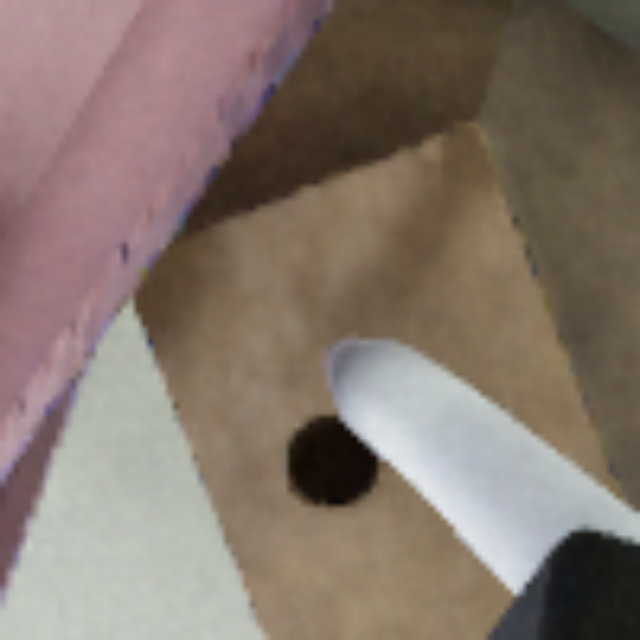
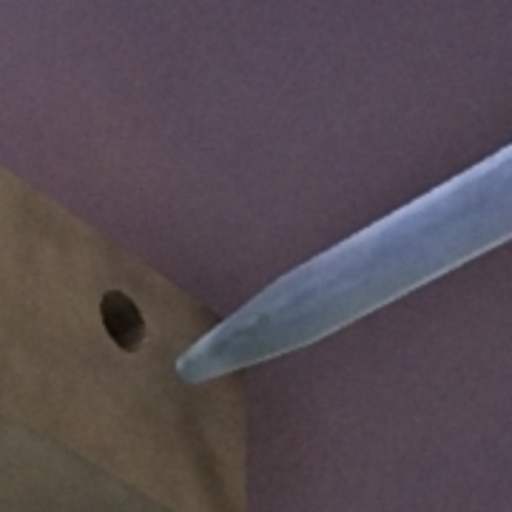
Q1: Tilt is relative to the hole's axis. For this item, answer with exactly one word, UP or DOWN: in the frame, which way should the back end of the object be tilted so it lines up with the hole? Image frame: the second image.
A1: DOWN

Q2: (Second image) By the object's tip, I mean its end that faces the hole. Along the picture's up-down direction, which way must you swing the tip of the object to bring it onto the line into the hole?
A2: Upward

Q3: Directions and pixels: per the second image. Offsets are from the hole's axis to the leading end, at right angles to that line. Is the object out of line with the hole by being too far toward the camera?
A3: No

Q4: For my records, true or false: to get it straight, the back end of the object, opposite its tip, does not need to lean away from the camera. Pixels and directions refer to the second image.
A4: False

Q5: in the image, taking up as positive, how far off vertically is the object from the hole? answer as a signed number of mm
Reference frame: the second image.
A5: -7.0 mm

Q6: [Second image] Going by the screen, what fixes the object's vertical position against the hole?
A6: Bring it higher

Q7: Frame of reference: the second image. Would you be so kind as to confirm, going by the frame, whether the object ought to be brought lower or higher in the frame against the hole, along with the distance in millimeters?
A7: Higher, 7.0 mm
